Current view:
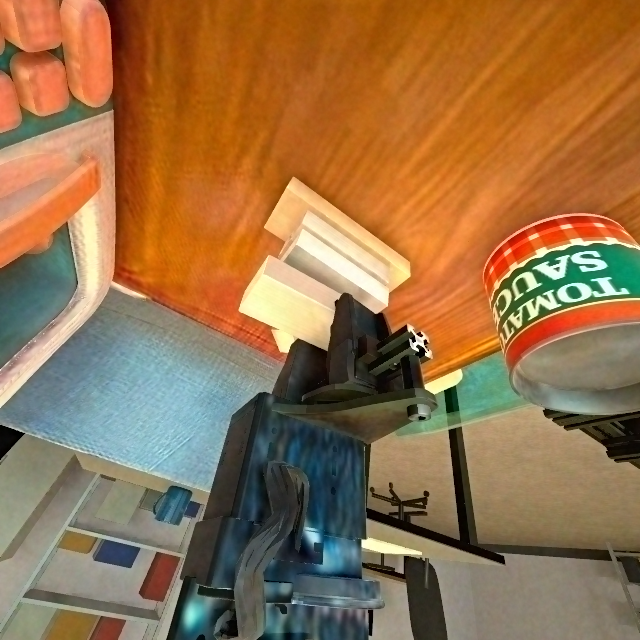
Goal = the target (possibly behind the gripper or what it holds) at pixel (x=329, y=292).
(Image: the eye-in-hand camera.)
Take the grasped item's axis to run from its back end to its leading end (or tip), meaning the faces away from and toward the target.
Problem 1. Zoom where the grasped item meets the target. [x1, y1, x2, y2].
[180, 150, 430, 400]
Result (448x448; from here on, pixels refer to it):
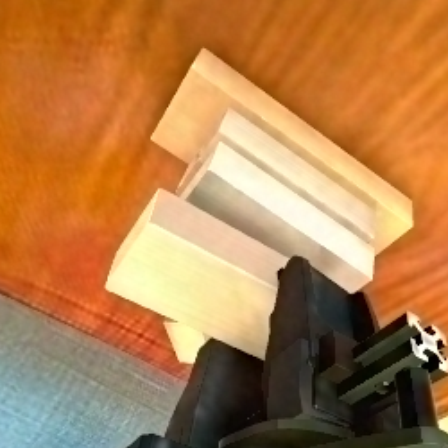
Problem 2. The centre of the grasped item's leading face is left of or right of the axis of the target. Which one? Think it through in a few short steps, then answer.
Leading end at (229, 269), target at (267, 254)
Gap along the axis ≈ 9.8 mm
Pushed straight on, it lands at (236, 247)
Its miss has a component of 32.1 px left
Scale that way ≈ 3.21 px/mm
Offset = 32.1 / 3.21 = 10.0 mm
Answer: left
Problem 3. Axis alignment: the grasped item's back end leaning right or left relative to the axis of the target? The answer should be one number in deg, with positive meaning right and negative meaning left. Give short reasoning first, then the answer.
Leading end at (229, 269)
10 mm back along its center line: (226, 294)
If it were straight, that would be at (222, 293)
The difference has a component of 4.0 px right
At about 3.49 px/mm, that's 4.0 / 3.49 = 1.1 mm
Its back end leans asin(1.1 / 10) = 6° that way, so its leading end points left
Answer: 6
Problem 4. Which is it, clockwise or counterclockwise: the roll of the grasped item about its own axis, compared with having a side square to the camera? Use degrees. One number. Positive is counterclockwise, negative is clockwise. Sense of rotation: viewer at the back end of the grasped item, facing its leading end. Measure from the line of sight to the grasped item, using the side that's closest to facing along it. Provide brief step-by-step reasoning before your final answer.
Across its leading end, its midline runs from (136, 221) to (309, 310)
Square to the camera, that would run from (127, 255) to (329, 283)
So it's rolled about 26° clockwise
Answer: -26
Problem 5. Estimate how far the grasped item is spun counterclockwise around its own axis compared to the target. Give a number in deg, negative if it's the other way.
0
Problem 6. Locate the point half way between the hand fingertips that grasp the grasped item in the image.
(273, 307)
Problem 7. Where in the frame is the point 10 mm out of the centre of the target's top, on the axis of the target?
(262, 277)
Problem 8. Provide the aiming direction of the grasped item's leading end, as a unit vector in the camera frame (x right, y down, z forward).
[0.07, -0.75, 0.66]
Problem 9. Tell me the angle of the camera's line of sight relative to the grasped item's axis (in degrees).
45
